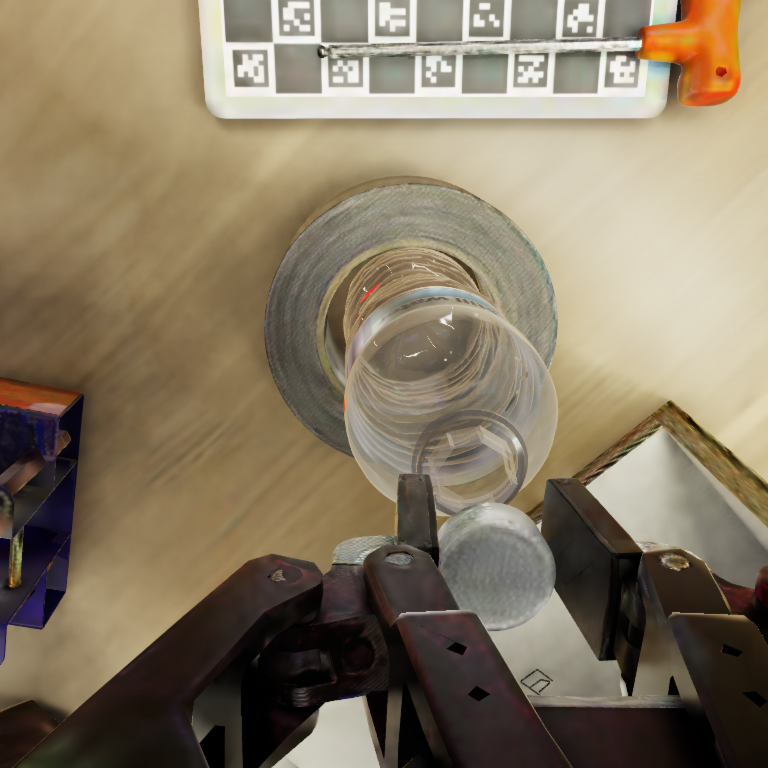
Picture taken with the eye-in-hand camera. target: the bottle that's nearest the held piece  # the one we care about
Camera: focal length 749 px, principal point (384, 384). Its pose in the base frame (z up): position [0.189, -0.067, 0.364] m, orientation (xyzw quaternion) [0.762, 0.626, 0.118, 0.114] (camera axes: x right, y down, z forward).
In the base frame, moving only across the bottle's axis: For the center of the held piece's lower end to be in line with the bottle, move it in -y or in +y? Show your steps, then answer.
Move right ≈ 2.5 mm, along [-0.13, 0.99, 0.00]
Move away from the camera ≈ -10.3 mm, along [0.99, 0.13, 0.00]
y: 2.5 × 0.99 + -10.3 × 0.13 = 1.1 mm
Answer: +y
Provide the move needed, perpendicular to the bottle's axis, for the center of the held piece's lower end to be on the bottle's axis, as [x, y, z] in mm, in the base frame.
[-10.5, 1.1, 0.0]
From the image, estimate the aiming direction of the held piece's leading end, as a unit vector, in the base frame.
[0.03, -0.02, -1.00]
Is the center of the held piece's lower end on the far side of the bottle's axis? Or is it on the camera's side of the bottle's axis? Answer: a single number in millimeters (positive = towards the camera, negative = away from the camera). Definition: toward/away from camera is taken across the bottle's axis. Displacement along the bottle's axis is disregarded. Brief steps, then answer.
Leading end at (487, 555), bottle at (473, 478)
Gap along the axis ≈ 17.5 mm
Pushed straight on, it lands at (475, 517)
Its miss has a component of 37.9 px away from the camera
Scale that way ≈ 3.68 px/mm
Offset = 37.9 / 3.68 = 10.3 mm
Answer: -10.3
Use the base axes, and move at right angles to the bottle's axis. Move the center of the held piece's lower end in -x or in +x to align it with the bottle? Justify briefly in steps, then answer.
Move right ≈ 2.5 mm, along [-0.13, 0.99, 0.00]
Move away from the camera ≈ -10.3 mm, along [0.99, 0.13, 0.00]
x: 2.5 × -0.13 + -10.3 × 0.99 = -10.5 mm
Answer: -x
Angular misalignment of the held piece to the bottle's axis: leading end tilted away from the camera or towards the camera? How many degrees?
away, 1°
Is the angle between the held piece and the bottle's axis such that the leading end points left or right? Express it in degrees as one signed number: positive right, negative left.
-2
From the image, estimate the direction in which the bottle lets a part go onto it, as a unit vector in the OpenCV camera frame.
[-0.04, -0.32, 0.95]
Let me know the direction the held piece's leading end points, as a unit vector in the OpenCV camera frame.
[-0.06, -0.29, 0.96]
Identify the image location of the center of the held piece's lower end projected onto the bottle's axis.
(486, 513)
